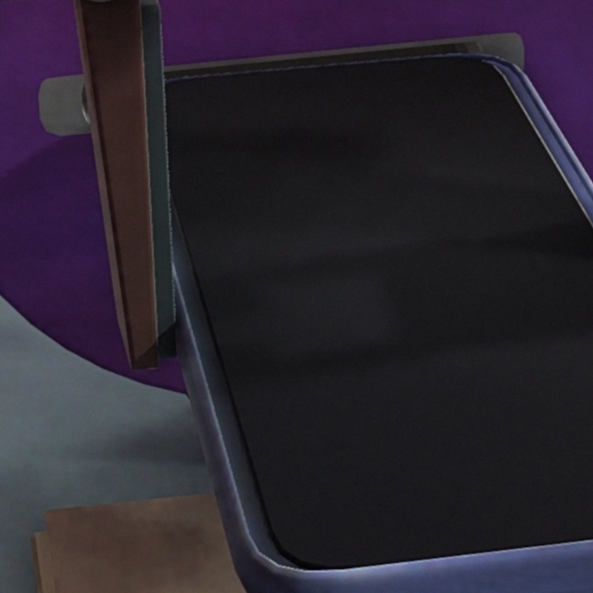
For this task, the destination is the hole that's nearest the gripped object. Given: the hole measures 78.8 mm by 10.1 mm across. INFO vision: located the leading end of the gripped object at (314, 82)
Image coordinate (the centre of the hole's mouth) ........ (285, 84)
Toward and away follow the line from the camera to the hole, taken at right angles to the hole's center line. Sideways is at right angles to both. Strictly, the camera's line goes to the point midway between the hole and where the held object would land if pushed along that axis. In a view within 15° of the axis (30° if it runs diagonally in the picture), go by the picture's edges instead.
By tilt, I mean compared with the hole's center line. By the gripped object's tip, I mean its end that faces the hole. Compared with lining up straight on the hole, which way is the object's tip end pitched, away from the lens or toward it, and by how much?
Toward the lens, 2°
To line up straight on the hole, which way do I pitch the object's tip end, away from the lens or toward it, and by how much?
Away from the lens, 2°
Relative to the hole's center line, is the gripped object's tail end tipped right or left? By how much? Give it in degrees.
Left, 1°
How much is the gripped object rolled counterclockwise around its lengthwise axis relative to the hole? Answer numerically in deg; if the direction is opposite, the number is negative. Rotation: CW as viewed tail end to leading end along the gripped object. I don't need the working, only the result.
-1
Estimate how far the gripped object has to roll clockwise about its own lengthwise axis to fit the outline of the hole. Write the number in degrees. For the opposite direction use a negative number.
-1
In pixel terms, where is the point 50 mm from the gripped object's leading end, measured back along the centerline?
(366, 202)
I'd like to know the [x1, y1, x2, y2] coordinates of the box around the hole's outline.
[83, 42, 483, 125]
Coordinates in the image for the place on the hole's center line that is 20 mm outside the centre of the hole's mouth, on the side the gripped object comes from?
(304, 124)
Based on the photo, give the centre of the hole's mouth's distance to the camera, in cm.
49.6 cm
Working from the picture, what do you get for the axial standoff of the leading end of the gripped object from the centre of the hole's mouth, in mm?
5 mm
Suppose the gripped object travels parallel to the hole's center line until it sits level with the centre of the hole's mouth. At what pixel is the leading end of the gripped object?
(309, 72)
